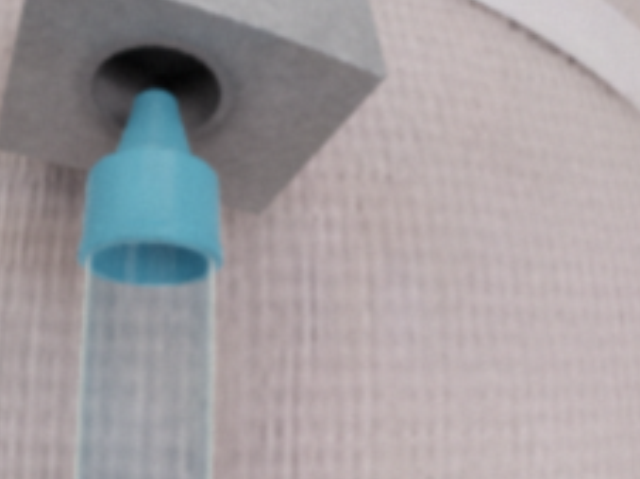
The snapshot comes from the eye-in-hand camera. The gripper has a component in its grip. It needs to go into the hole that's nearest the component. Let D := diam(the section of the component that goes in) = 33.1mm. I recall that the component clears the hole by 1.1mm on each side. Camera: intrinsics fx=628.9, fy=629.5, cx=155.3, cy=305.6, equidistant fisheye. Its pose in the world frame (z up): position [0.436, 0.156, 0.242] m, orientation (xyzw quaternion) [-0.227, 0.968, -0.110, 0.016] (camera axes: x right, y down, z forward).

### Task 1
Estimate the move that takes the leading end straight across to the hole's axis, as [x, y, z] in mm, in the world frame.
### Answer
[0.2, 0.0, 0.4]

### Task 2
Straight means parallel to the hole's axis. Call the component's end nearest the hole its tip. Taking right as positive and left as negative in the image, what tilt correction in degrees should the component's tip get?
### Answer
3.0°

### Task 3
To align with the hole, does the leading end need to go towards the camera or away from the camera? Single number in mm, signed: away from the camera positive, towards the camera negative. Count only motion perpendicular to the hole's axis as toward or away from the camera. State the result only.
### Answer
-0.4

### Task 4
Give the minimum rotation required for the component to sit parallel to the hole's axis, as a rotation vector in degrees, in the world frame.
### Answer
[7, 4, -3]

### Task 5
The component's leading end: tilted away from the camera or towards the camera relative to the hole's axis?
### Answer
towards

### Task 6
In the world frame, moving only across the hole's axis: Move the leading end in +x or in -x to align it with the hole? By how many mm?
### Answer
+x, 0.2 mm

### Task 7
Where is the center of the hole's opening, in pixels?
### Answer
(155, 94)

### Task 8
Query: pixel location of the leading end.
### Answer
(155, 99)

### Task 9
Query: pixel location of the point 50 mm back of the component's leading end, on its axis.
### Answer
(149, 274)

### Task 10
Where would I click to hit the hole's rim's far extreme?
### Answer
(151, 135)

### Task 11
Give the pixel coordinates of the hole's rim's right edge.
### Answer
(220, 101)

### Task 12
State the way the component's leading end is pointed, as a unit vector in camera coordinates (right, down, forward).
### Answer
[0.03, -0.96, 0.28]

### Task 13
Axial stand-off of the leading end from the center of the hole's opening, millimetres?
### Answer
1.7 mm

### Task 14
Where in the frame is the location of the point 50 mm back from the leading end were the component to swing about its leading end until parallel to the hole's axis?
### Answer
(139, 261)

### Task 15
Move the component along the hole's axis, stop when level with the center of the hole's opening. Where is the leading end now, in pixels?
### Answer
(156, 95)

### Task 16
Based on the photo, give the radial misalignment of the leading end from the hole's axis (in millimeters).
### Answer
0.5 mm
